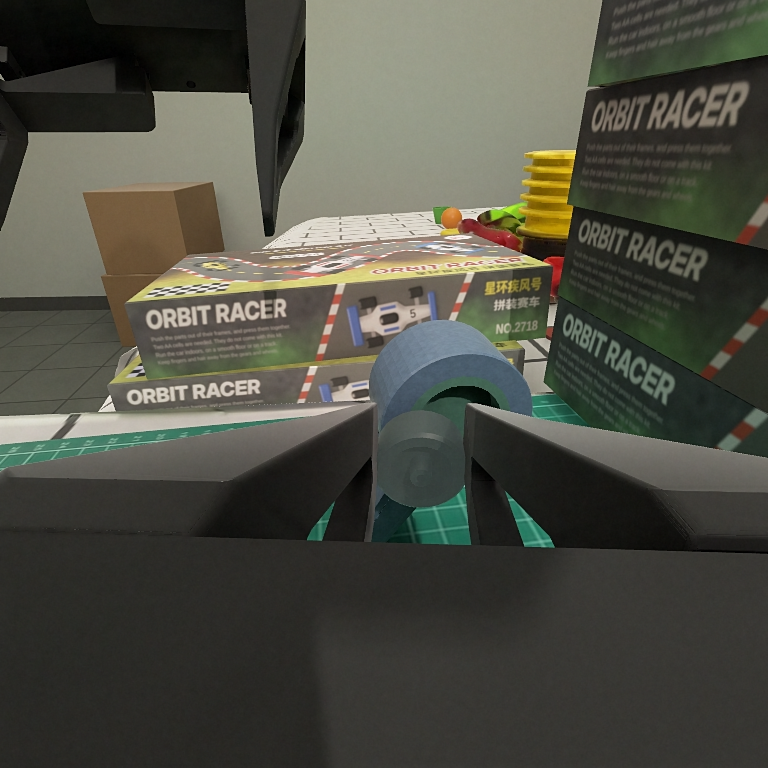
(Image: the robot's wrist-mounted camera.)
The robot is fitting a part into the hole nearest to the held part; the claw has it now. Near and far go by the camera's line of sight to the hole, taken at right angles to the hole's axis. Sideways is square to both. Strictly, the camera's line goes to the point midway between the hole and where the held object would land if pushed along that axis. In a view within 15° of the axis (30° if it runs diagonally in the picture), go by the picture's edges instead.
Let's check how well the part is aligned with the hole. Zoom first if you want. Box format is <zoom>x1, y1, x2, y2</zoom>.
<zoom>230, 240, 530, 540</zoom>
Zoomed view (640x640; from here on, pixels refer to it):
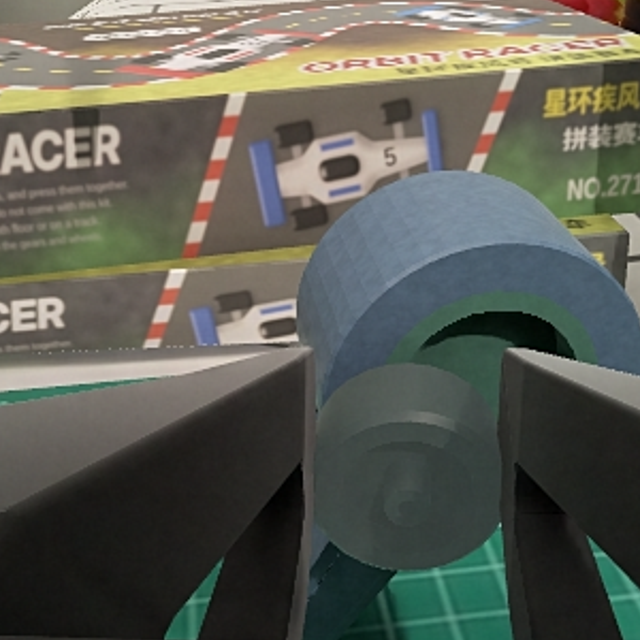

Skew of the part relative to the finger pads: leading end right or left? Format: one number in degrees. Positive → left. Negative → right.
0

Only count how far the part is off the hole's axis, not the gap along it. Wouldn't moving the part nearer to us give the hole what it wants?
No

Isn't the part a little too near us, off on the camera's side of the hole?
Yes

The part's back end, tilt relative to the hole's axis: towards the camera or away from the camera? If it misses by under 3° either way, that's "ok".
towards

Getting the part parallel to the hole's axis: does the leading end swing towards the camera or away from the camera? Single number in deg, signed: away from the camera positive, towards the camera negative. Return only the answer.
-6

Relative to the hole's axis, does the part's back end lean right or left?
left
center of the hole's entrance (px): [487, 394]
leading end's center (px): [406, 439]
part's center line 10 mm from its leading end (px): [407, 493]
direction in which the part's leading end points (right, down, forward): [0.06, -0.45, 0.89]
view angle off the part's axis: 35°
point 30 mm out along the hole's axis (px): [580, 557]
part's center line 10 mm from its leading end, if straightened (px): [427, 493]
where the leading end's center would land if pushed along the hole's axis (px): [389, 397]
